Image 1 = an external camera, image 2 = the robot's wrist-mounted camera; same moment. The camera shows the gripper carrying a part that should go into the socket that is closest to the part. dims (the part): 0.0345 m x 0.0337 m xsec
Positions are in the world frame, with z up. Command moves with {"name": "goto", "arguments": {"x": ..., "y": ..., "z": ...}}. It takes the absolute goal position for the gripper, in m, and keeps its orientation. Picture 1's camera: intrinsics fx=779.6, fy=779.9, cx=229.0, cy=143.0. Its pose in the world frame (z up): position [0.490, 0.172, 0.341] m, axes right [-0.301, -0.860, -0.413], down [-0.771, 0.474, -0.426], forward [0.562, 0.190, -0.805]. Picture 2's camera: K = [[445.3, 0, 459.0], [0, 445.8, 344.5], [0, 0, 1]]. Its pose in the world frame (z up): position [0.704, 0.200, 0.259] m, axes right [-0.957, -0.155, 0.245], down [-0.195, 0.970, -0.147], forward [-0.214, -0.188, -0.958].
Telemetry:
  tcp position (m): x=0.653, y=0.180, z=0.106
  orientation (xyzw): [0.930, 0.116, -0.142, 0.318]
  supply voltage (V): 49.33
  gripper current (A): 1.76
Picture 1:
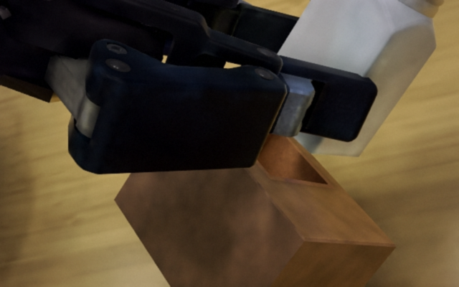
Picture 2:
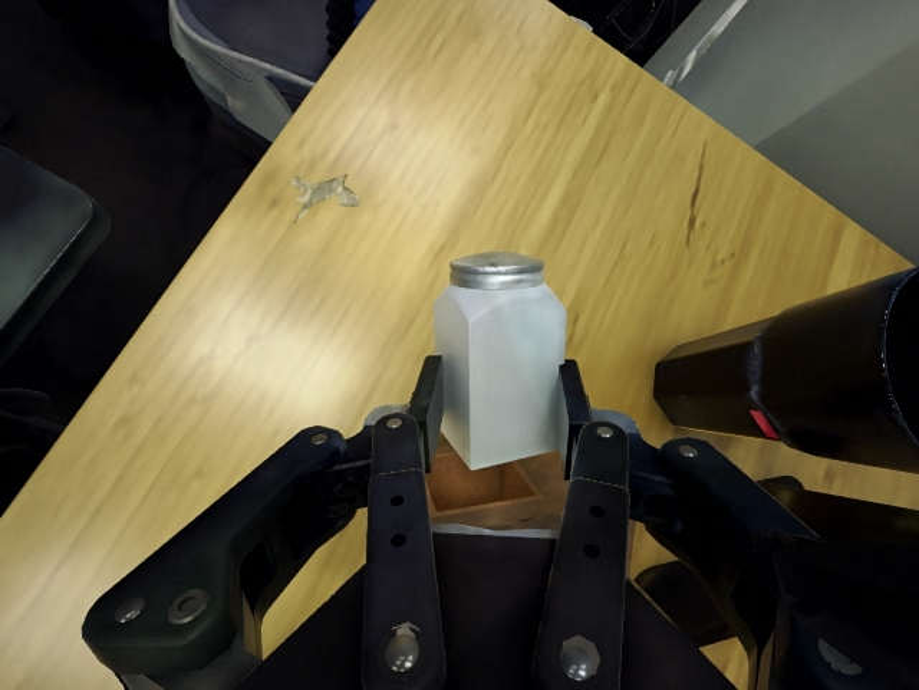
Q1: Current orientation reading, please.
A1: [0.930, 0.116, -0.142, 0.318]

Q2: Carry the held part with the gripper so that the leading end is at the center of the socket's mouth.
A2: {"name": "goto", "arguments": {"x": 0.657, "y": 0.195, "z": 0.097}}
